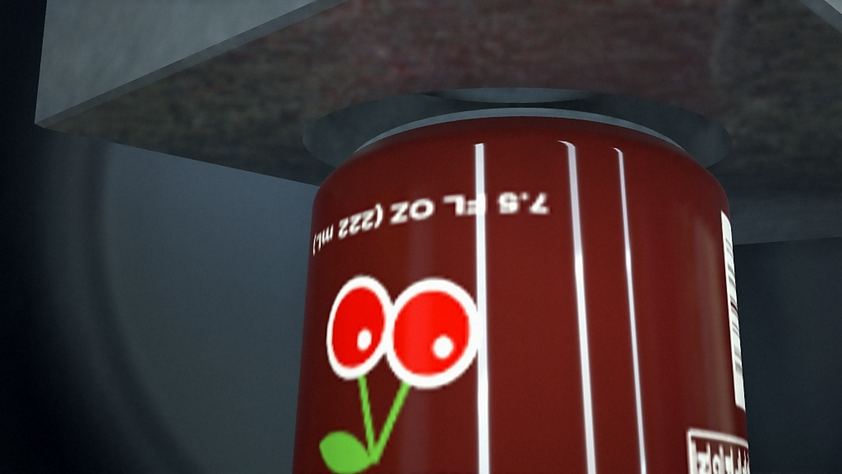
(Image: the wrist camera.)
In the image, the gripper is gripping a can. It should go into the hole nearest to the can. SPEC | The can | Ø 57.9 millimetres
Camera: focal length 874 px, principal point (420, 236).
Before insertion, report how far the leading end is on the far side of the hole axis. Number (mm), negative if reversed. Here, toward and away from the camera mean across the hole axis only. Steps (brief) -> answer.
Leading end at (515, 183), hole at (512, 153)
Gap along the axis ≈ 4.4 mm
Pushed straight in, it lands at (516, 153)
Its miss has a component of 0.5 px further from the camera
Scale that way ≈ 1.66 px/mm
Offset = 0.5 / 1.66 = 0.3 mm
Final answer: 0.3
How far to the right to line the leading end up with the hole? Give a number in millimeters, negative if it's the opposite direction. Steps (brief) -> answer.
Leading end at (515, 183), hole at (512, 153)
Gap along the axis ≈ 4.4 mm
Pushed straight in, it lands at (516, 153)
Its miss has a component of 4.1 px to the right
Scale that way ≈ 6.89 px/mm
Offset = 4.1 / 6.89 = 0.6 mm
Final answer: -0.6
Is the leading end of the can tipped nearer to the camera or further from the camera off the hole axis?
further
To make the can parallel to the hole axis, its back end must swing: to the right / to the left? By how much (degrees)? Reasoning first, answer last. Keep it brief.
Leading end at (515, 183)
30 mm back along its center line: (515, 390)
If it were straight, that would be at (511, 392)
The difference has a component of 3.8 px to the right
At about 7.31 px/mm, that's 3.8 / 7.31 = 0.5 mm
Its back end leans asin(0.5 / 30) = 1° that way, so its leading end points to the left
Final answer: left, 1°
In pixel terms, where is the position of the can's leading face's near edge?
(517, 102)
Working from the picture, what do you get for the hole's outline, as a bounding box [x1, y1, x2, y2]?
[304, 88, 731, 194]
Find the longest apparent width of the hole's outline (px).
427 px
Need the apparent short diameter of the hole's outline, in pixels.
106 px
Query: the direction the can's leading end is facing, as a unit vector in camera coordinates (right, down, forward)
[0.03, -0.95, 0.31]
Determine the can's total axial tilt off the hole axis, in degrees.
10°
